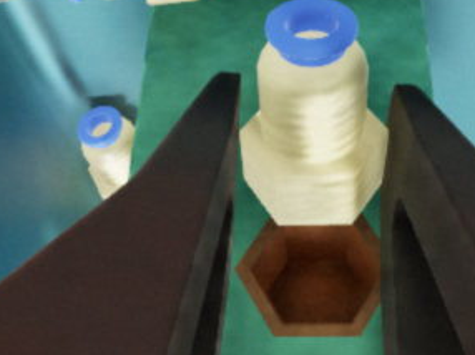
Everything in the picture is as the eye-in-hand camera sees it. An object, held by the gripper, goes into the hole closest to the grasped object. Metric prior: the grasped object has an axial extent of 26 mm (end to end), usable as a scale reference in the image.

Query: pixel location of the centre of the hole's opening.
[317, 269]
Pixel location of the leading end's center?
[314, 180]
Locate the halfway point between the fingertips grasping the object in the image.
[313, 117]
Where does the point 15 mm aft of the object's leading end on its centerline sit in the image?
[313, 94]
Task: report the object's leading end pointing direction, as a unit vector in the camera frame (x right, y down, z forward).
[0.05, 0.73, 0.68]
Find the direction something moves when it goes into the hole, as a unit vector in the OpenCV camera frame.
[0.05, 0.56, 0.82]
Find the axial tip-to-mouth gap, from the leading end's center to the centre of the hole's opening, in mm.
20
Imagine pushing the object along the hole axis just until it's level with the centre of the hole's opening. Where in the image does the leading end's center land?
[315, 247]
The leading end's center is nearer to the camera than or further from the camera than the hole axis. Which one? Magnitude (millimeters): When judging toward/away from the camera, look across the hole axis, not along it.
4 mm further
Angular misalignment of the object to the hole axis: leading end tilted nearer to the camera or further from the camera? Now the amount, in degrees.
13° nearer
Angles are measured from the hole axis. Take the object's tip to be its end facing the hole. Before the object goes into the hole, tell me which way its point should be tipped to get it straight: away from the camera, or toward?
Away
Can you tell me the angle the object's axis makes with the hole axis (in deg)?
13
